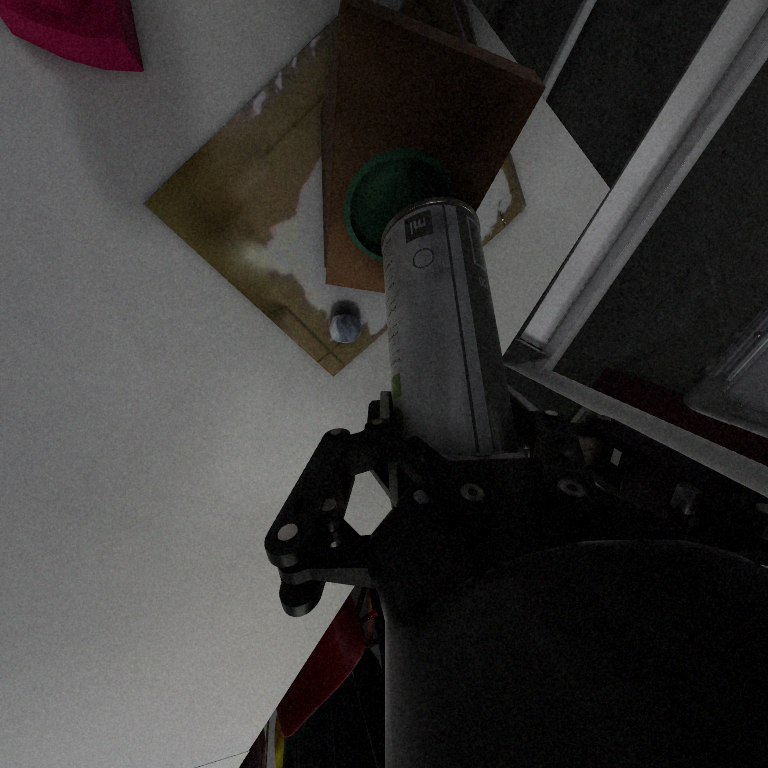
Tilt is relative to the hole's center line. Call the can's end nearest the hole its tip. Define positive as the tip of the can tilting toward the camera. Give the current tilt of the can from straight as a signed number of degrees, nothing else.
10
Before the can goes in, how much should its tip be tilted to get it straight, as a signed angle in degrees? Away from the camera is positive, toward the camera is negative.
+10°
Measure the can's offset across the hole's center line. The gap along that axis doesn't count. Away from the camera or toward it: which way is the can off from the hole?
away
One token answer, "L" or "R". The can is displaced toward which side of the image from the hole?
R
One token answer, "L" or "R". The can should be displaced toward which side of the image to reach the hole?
L
